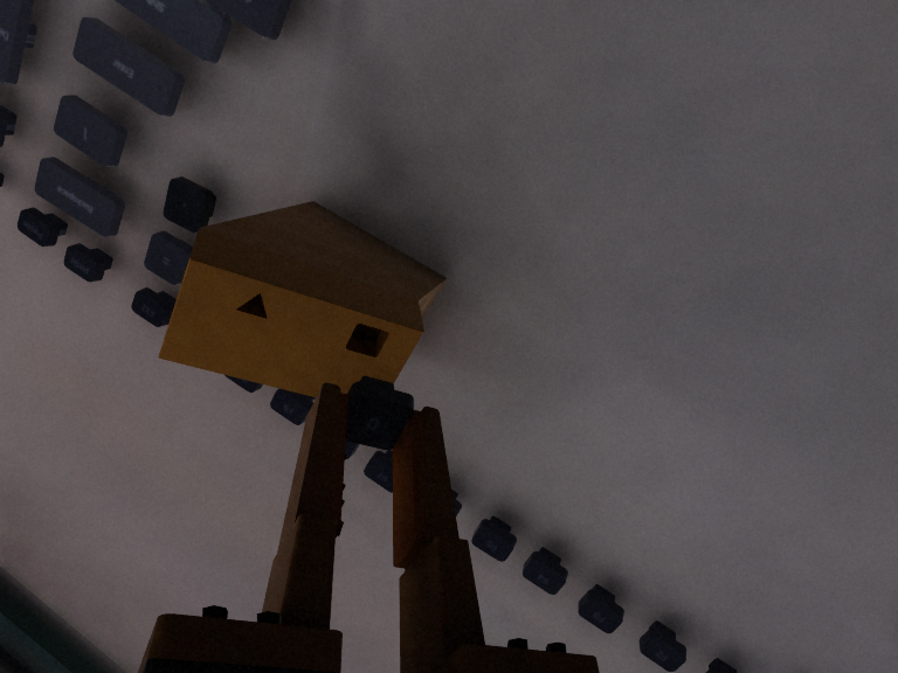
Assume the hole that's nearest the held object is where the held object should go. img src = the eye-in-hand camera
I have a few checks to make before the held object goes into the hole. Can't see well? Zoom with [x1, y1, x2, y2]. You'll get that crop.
[260, 280, 440, 460]
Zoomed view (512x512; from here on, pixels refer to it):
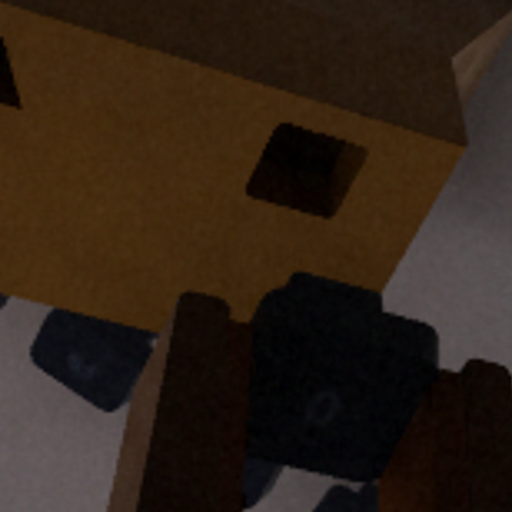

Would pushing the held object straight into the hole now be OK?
Not yet. Tilt the held object's rear end 2 degrees away from the viewer, pivoting on its leading end. Shift the held object 1 mm toward the viewer. Then slide it straight in.

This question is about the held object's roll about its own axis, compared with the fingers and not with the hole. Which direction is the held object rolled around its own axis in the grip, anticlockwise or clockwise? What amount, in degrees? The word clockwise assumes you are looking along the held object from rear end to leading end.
clockwise, 2 degrees

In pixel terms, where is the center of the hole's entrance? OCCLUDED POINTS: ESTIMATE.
(306, 171)

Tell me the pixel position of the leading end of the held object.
(321, 317)

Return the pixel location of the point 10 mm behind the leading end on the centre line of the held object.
(327, 394)

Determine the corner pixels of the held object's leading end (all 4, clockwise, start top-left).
(293, 268), (385, 293), (348, 363), (258, 340)

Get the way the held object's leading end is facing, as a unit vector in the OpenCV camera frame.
[-0.14, -0.58, 0.80]

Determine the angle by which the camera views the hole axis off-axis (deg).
38 degrees

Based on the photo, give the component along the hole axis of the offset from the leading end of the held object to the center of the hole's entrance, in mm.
20 mm

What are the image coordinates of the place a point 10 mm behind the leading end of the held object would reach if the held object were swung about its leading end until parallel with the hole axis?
(328, 397)

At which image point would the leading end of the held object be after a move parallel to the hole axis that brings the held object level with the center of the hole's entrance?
(309, 175)
